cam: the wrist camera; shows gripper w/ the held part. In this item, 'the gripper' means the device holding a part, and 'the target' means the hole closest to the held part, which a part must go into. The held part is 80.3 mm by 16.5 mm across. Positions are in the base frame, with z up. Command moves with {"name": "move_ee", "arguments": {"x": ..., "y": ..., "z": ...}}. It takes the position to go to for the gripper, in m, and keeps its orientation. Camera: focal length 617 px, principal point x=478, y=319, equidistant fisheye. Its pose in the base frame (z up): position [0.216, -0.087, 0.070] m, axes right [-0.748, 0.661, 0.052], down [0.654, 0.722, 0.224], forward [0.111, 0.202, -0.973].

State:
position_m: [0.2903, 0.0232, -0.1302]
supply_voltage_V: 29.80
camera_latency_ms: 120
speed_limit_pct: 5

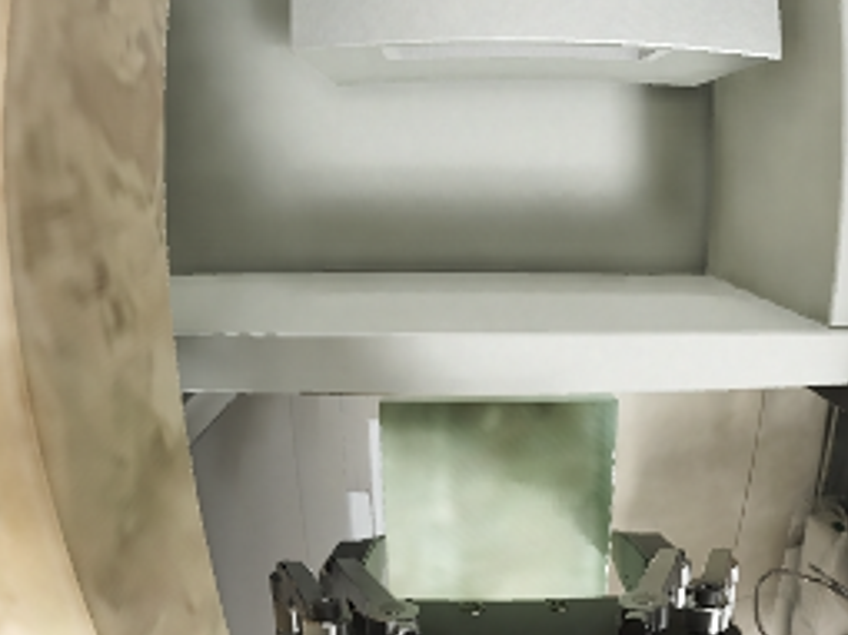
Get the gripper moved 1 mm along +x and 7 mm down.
{"name": "move_ee", "arguments": {"x": 0.2913, "y": 0.0232, "z": -0.1372}}
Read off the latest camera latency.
120 ms
